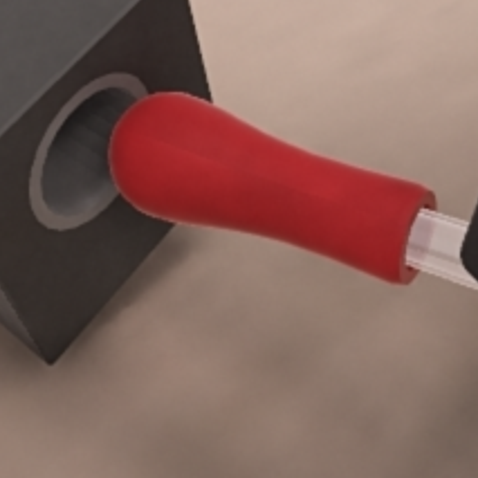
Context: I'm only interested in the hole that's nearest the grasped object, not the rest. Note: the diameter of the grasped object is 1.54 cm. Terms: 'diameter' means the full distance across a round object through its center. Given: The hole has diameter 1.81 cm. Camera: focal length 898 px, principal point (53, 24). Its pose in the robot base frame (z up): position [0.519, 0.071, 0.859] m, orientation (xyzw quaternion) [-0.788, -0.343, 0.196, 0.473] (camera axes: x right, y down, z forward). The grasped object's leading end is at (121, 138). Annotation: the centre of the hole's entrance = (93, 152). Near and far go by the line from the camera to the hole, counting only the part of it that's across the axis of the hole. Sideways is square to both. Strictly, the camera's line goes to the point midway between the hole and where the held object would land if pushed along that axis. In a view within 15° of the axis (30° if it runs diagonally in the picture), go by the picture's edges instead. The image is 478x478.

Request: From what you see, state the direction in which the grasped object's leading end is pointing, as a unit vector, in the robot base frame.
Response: [-0.98, -0.11, -0.14]

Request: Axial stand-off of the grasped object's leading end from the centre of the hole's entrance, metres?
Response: 0.0014 m

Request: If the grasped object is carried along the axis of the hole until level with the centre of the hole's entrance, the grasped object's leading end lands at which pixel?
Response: (113, 133)

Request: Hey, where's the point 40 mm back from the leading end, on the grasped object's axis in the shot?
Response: (443, 246)

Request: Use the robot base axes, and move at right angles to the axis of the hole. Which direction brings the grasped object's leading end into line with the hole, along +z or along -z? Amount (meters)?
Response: -z, 0.0012 m

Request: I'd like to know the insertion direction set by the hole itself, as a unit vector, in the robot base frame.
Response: [-1.00, 0.00, 0.00]

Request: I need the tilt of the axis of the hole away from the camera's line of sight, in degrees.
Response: 56.9°

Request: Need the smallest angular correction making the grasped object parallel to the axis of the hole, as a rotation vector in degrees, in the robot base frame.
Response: [0, 8, -6]

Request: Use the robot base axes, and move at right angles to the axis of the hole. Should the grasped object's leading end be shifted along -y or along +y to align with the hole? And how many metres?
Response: -y, 0.0036 m

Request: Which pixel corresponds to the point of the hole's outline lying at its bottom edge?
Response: (56, 215)

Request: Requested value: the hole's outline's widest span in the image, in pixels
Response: 145 px

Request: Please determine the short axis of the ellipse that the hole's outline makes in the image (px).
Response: 79 px

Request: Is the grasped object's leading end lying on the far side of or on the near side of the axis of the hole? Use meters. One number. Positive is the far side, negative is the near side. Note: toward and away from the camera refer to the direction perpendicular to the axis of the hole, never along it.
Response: 0.0017

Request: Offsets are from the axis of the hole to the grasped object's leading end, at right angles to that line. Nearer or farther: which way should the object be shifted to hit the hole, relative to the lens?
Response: Nearer

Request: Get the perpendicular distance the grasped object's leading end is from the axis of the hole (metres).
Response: 0.0038 m
